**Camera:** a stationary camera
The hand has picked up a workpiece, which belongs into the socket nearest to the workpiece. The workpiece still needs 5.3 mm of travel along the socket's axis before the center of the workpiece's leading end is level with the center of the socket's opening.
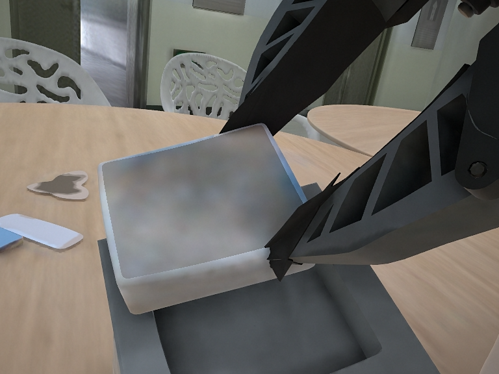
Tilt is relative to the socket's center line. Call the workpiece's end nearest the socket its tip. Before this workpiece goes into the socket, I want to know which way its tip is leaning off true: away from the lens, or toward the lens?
Toward the lens
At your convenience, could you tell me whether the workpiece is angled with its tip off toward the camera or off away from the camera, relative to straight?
Toward
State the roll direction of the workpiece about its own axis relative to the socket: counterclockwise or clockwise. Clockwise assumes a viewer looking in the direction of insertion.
Clockwise
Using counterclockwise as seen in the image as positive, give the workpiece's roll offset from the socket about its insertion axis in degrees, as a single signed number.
-3.7
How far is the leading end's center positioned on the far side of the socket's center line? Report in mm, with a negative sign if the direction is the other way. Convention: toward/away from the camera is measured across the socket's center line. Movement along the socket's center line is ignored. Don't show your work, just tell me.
25
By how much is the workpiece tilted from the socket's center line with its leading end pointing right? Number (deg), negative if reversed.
4.9
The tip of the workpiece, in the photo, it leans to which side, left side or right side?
right
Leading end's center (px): [207, 233]
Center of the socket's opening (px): [257, 308]
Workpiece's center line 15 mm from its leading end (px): [202, 207]
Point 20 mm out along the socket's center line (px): [263, 279]
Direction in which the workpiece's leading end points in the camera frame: [0.02, 0.68, 0.73]
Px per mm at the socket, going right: 3.0
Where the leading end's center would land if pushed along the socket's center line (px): [207, 241]
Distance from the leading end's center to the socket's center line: 31 mm
